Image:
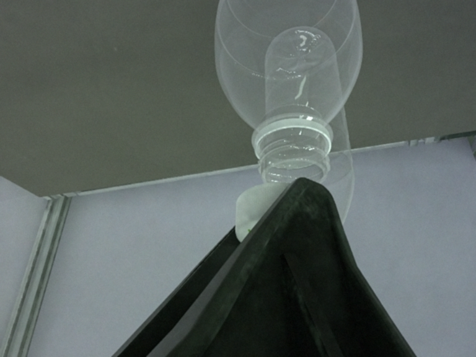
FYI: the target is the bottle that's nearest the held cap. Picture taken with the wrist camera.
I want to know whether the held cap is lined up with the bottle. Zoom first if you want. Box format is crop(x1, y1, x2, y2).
crop(200, 100, 370, 270)
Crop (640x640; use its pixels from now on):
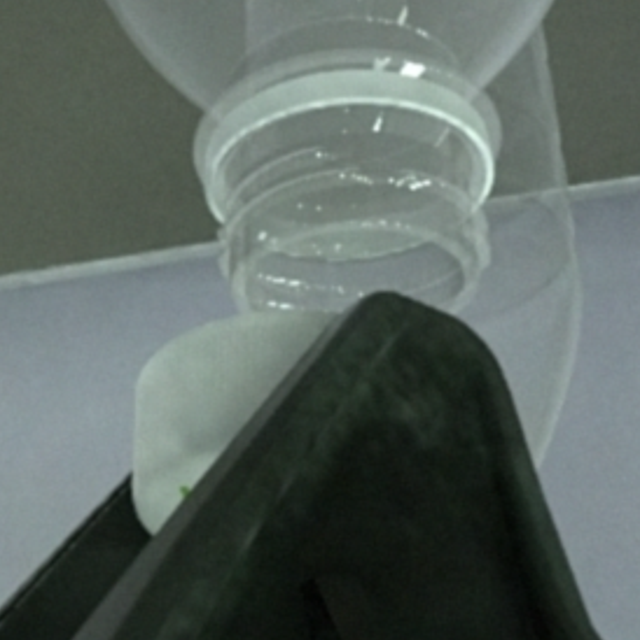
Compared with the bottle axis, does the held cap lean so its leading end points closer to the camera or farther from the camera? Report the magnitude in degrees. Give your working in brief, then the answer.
If it were straight, the held cap would be seen about 65° from end-on
It's seen about 58° from end-on
Its rear end leans 65 - 58 = 7° closer to the camera, so its leading end points farther from the camera
Answer: 7° farther
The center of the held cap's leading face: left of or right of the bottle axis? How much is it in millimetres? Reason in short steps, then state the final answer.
Leading end at (293, 399), bottle at (353, 288)
Gap along the axis ≈ 12.2 mm
Pushed straight on, it lands at (290, 289)
Its miss has a component of 62.9 px left
Scale that way ≈ 10.03 px/mm
Offset = 62.9 / 10.03 = 6.3 mm
Answer: 6.3 mm left
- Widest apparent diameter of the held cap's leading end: 319 px
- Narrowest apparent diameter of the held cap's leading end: 166 px
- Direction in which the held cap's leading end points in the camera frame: [0.05, -0.81, 0.59]
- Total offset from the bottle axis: 6.3 mm
